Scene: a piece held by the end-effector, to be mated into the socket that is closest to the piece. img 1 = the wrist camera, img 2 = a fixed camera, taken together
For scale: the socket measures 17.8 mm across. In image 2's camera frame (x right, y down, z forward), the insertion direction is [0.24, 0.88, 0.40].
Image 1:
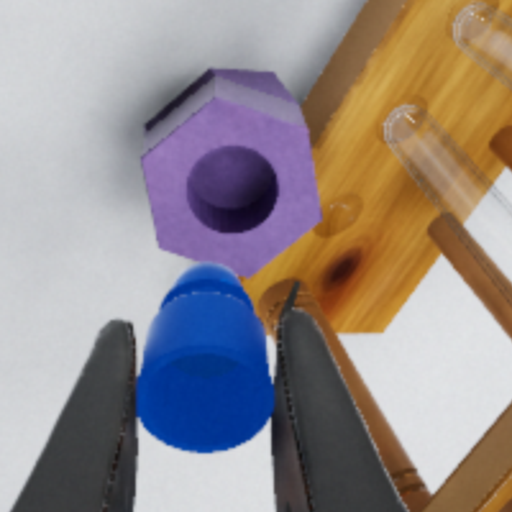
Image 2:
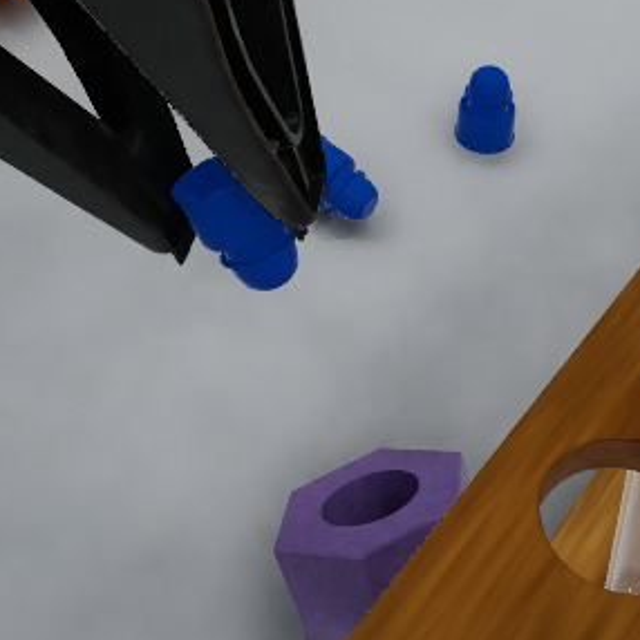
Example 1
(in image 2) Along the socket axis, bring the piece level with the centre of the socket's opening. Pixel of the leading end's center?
x=351, y=491
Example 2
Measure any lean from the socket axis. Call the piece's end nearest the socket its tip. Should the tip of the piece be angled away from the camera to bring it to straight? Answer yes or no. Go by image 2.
no
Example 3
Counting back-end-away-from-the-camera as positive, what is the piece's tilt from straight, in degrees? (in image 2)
-10.6 degrees
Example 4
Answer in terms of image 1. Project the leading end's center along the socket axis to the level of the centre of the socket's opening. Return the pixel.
x=209, y=175
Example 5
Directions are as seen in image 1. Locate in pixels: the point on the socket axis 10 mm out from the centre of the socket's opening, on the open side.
x=233, y=211
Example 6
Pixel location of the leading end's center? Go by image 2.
x=274, y=279
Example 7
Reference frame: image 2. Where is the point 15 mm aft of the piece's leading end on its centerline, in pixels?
x=235, y=200
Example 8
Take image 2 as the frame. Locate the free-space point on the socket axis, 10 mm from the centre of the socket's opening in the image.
x=352, y=448
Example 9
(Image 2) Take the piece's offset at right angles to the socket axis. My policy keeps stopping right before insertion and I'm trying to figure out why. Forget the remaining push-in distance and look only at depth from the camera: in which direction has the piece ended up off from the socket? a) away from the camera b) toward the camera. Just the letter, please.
a
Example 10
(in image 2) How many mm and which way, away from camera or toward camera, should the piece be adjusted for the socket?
4.5 mm toward the camera.
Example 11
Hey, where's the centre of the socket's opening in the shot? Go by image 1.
x=232, y=189
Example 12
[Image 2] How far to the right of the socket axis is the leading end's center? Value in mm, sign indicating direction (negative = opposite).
-2.8
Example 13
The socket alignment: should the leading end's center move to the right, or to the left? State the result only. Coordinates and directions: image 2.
Right
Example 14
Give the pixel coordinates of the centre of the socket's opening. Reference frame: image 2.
x=370, y=497
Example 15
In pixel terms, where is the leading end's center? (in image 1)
x=207, y=283
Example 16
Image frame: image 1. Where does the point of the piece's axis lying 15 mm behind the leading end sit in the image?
x=205, y=367
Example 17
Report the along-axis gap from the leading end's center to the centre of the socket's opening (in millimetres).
41.3
